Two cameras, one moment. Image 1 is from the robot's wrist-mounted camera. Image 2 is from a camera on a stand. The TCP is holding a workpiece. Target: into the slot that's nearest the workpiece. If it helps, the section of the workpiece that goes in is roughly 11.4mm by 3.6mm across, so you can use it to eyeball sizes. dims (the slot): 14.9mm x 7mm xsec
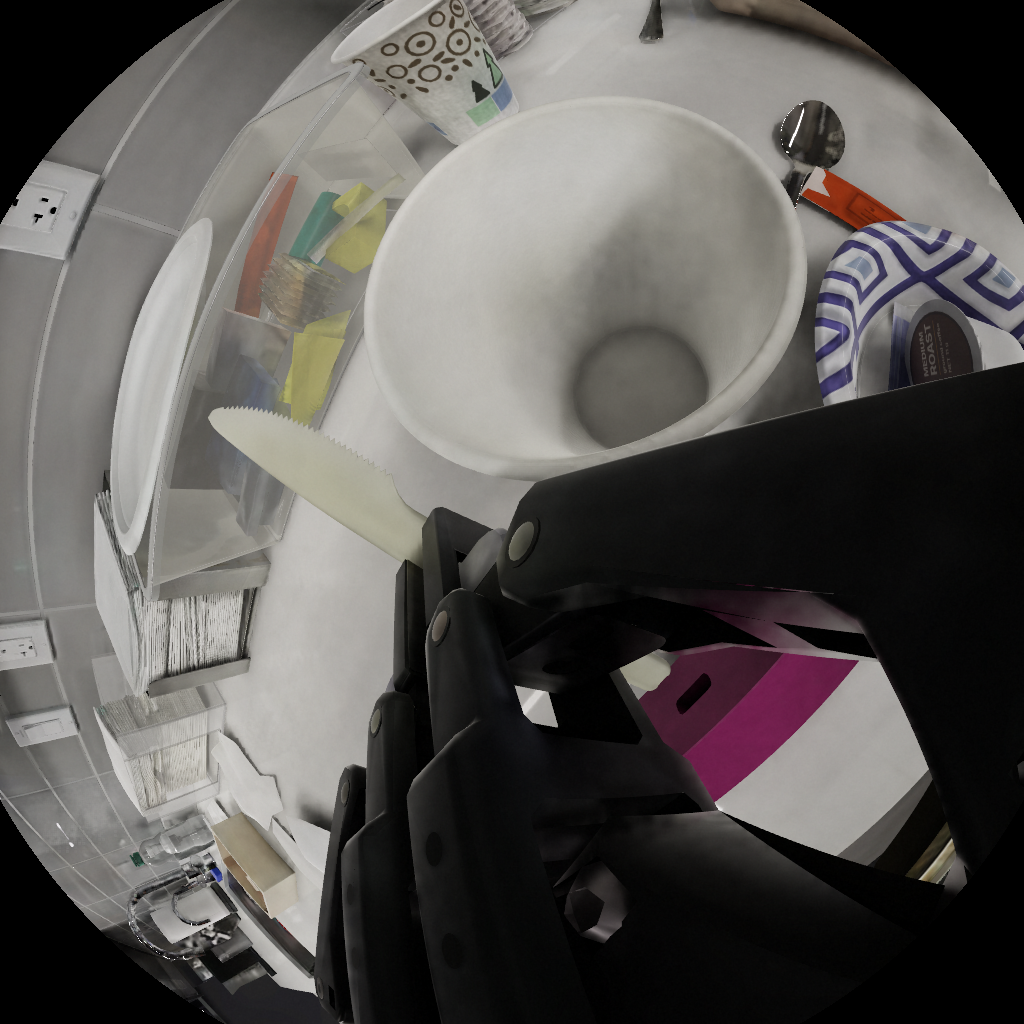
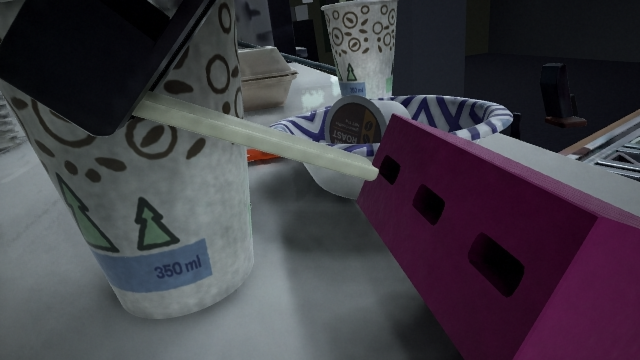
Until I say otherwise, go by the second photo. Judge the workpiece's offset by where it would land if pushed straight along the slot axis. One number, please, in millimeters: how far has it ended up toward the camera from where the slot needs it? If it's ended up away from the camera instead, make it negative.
-1 mm
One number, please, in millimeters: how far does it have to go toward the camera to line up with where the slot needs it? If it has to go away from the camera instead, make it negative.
+1 mm
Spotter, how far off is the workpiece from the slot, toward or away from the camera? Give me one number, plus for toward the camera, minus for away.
-1 mm
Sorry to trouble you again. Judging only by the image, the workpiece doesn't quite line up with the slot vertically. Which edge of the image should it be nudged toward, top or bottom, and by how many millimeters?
Bottom, 4 mm
